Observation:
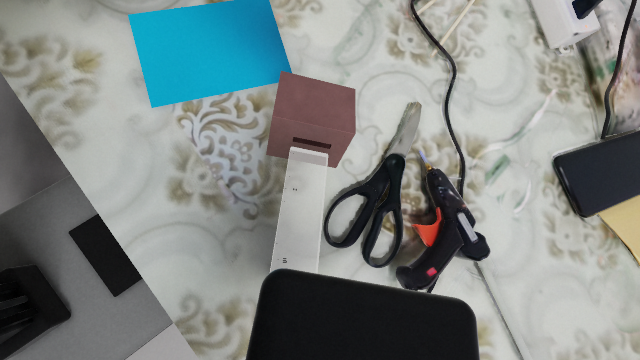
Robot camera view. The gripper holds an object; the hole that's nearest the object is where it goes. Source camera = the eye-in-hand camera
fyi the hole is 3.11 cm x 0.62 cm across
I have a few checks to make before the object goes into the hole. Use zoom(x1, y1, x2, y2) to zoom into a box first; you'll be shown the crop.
zoom(210, 110, 420, 320)
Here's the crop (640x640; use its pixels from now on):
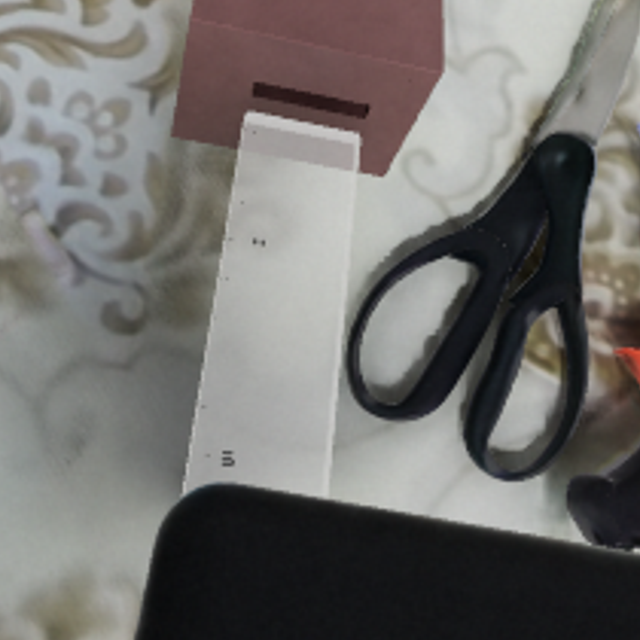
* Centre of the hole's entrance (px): x=311, y=100
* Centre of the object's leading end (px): x=302, y=127
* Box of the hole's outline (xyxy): [250, 81, 371, 118]
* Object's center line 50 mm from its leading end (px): x=279, y=307
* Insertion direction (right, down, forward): [0.06, -0.86, 0.51]
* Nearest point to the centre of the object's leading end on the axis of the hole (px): x=308, y=126
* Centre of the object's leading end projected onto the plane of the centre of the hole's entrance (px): x=305, y=101
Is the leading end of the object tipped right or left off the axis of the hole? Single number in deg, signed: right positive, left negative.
1
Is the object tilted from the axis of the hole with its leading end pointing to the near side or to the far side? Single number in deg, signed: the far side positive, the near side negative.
-3
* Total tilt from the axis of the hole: 4°
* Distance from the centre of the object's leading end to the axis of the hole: 2 mm
